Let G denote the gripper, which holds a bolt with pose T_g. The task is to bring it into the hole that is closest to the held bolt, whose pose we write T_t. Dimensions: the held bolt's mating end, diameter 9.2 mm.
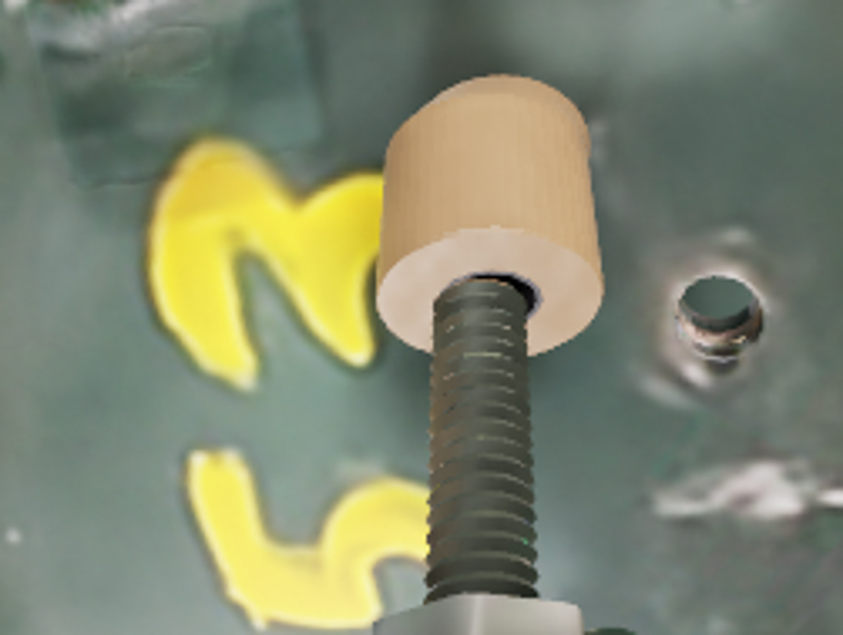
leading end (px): [479, 301]
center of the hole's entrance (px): [490, 301]
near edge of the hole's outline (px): [490, 274]
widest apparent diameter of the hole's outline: 93 px
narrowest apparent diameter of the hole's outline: 53 px
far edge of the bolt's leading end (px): [480, 326]
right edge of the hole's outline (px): [536, 299]
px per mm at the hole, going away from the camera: 4.8
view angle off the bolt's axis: 57°
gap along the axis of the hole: 11.5 mm
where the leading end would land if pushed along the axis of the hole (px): [478, 209]
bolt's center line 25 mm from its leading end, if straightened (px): [484, 563]
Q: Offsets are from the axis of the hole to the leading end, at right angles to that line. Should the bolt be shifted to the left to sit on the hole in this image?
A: No
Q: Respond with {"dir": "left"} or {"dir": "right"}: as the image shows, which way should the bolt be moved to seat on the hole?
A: {"dir": "right"}
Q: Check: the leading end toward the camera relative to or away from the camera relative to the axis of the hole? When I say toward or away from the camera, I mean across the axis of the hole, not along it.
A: toward
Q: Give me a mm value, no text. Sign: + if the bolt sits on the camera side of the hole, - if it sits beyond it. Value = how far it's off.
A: 17.4
